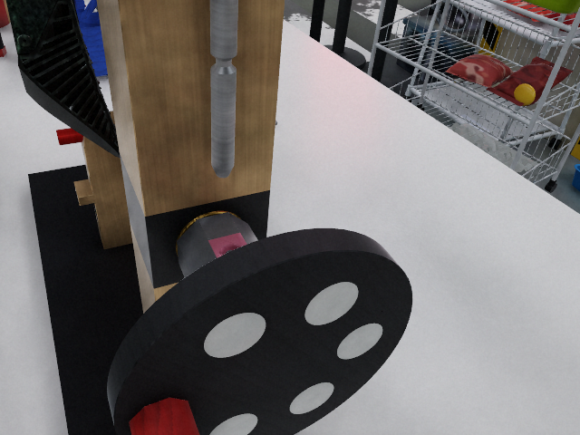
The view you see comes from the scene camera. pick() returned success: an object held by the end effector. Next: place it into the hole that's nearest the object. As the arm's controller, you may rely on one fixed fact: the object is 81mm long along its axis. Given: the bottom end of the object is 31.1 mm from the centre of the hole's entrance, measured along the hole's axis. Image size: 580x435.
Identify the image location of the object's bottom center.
x=222, y=175

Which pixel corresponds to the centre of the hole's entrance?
x=233, y=252

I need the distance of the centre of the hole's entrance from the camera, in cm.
16.2 cm

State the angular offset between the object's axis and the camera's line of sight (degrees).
54.2°

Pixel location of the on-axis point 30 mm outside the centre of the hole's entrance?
x=234, y=174

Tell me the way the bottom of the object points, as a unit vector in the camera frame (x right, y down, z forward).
[-0.09, 0.76, 0.64]

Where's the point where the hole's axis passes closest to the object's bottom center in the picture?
x=234, y=171

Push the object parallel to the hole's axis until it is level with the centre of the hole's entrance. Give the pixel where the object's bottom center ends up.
x=222, y=257

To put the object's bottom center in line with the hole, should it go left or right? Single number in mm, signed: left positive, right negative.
-3.3

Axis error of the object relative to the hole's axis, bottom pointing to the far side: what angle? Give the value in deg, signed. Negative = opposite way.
0.6
